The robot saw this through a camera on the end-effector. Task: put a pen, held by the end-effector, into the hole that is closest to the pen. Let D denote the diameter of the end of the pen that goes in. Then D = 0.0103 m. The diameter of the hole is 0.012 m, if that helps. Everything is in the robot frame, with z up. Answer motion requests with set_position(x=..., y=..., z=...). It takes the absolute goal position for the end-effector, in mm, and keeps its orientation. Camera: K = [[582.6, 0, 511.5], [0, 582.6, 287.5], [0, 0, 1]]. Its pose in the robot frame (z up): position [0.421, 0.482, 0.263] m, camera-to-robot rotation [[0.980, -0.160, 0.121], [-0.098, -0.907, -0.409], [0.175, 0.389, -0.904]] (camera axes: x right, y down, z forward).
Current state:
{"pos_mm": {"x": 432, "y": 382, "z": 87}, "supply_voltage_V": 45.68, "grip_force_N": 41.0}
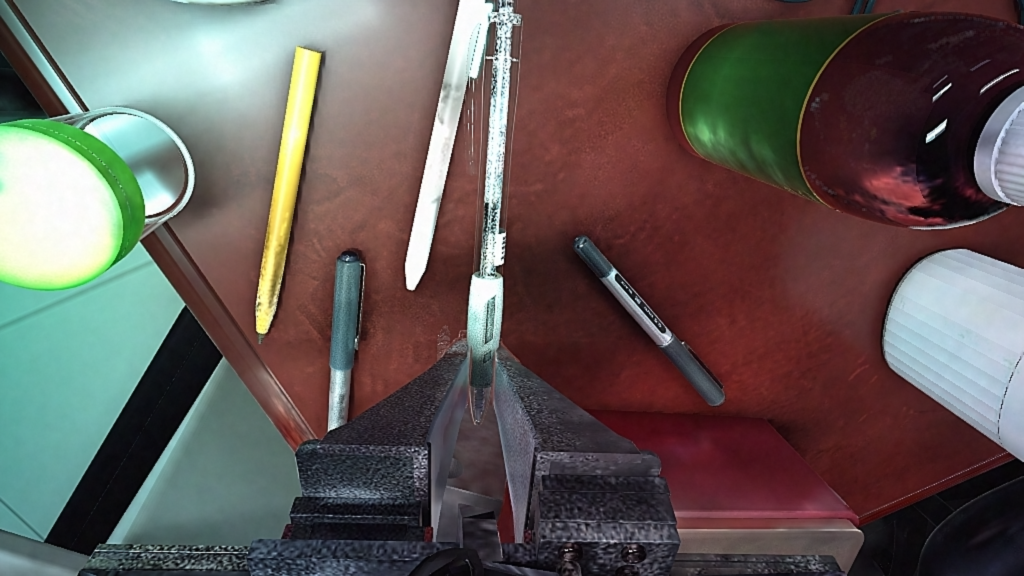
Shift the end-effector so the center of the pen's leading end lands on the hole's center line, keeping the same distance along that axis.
set_position(x=426, y=384, z=84)
